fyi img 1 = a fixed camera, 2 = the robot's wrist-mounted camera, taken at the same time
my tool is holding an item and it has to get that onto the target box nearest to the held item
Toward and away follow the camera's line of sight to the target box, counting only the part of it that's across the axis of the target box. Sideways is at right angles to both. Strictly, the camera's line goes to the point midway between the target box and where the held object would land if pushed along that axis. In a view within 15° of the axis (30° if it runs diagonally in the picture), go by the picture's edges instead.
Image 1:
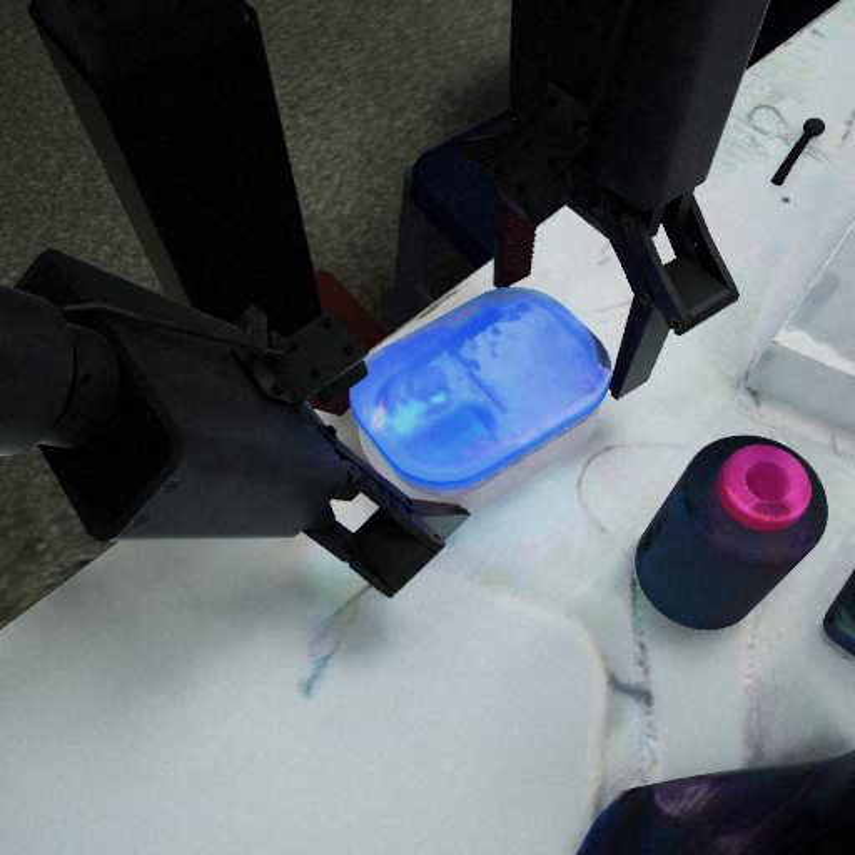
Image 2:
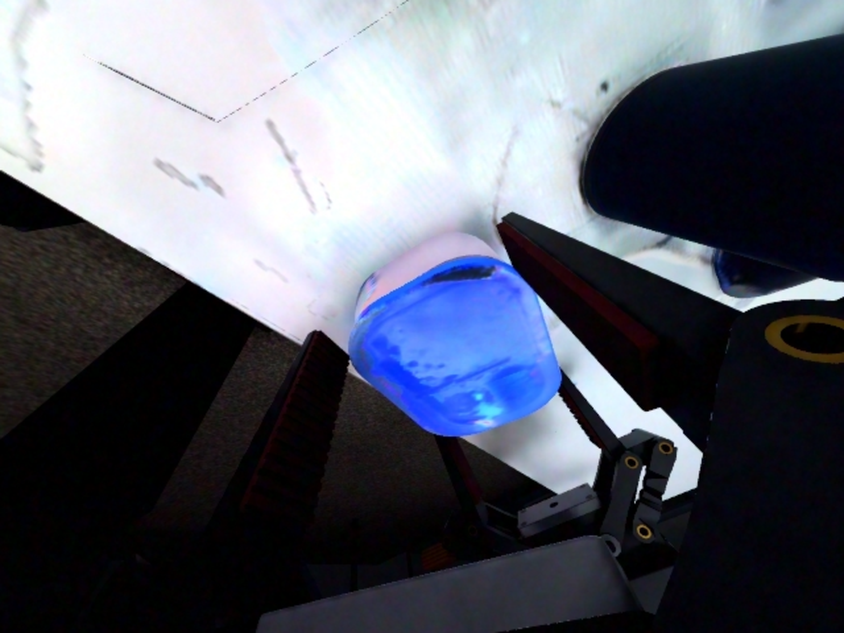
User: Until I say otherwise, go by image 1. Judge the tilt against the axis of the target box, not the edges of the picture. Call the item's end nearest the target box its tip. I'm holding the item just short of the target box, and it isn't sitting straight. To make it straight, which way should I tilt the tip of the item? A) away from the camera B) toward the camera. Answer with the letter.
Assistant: A
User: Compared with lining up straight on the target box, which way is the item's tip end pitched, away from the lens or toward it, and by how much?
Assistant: Toward the lens, 5°
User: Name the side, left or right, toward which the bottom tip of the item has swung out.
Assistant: right
